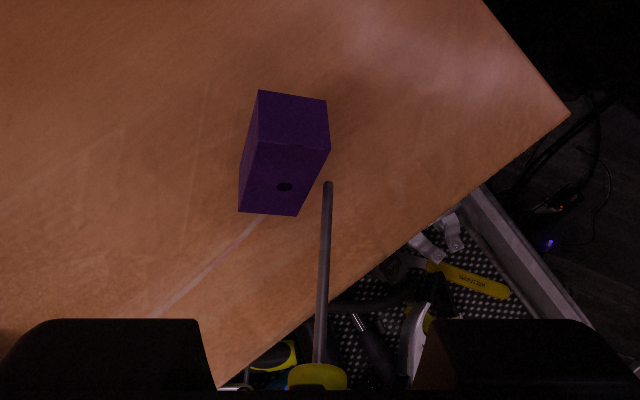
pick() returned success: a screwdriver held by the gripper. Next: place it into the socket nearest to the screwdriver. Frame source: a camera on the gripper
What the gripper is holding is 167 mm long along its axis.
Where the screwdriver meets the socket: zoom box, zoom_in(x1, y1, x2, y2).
zoom_in(240, 80, 420, 260)
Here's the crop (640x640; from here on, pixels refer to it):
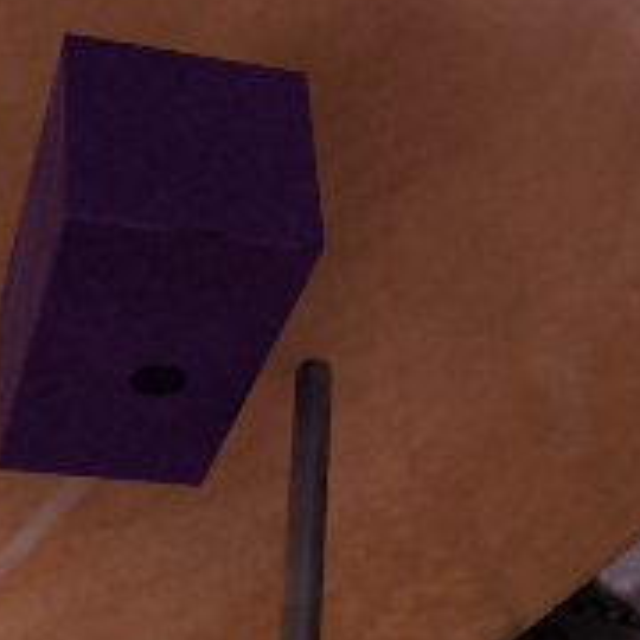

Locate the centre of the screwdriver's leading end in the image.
[314, 365]

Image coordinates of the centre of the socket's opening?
[158, 380]

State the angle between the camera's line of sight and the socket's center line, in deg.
57°

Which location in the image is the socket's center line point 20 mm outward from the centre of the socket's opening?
[164, 518]

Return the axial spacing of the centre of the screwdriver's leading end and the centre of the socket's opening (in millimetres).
2 mm

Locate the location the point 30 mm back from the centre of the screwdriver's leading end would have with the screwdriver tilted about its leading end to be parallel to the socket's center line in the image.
[336, 580]

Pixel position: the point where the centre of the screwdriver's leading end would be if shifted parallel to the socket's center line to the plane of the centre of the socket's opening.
[313, 355]

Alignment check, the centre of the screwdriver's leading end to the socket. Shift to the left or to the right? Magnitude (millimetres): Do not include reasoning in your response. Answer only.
Left, 20 mm

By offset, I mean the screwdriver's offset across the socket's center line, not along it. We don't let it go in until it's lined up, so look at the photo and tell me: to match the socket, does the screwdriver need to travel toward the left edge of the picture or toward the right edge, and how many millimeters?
Toward the left edge, 20 mm

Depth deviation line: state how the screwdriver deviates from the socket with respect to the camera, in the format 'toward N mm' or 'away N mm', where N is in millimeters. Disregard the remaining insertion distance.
toward 3 mm

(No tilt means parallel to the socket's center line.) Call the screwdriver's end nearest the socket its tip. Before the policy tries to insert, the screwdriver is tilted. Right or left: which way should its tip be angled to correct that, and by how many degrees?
Left, 7 degrees
